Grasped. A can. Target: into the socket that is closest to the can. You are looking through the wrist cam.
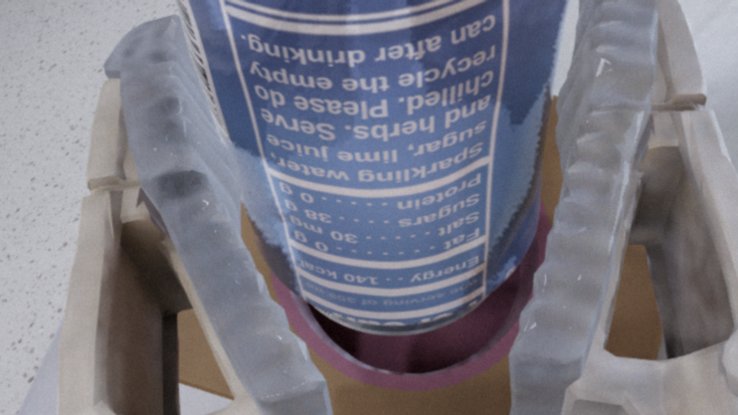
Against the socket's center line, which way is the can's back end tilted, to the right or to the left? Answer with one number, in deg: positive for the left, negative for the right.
2
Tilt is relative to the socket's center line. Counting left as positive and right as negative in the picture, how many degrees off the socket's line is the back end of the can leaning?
2°
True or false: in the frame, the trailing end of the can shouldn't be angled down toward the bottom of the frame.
False
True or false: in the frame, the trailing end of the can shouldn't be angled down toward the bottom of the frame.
False
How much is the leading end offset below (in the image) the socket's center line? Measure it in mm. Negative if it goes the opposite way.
0.1
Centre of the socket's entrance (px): (409,247)
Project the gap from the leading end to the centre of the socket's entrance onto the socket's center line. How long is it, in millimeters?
Can't tell exactly from nearly end-on: about 18 to 41 mm. A side view would settle it.
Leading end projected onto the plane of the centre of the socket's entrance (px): (398,248)
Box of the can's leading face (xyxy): [285, 151, 510, 336]
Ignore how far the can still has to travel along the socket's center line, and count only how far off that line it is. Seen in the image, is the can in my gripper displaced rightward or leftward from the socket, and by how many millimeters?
Leftward, 3.0 mm
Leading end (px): (397,236)
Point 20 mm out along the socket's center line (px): (409,237)
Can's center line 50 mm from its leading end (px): (383,89)
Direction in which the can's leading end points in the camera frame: [0.07, 0.59, 0.80]
